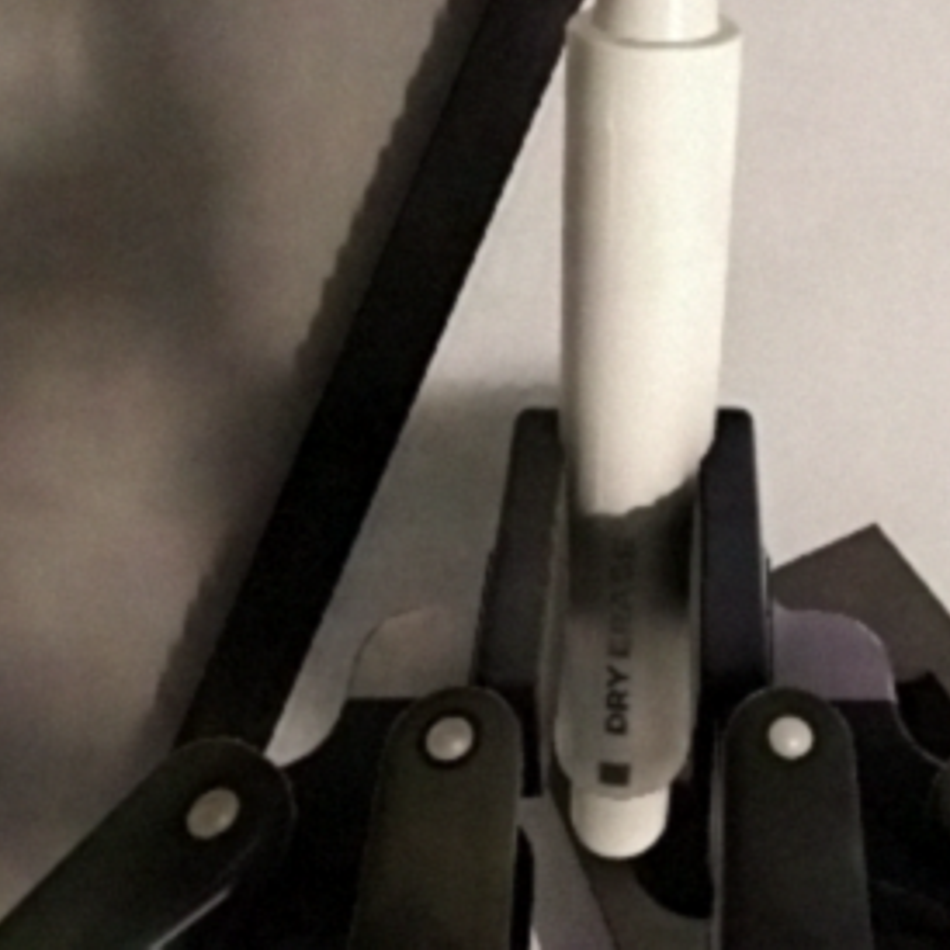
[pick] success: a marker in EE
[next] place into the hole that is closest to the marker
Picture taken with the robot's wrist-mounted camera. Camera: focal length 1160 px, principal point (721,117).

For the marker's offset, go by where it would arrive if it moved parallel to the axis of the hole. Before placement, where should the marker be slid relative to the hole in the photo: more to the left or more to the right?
It should be slid more to the right.

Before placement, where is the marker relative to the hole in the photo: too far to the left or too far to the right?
It's too far to the left.

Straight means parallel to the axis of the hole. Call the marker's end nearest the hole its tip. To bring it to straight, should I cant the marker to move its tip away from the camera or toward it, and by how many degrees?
Tip away from the camera, 10°

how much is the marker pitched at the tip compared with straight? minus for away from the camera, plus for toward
+10°
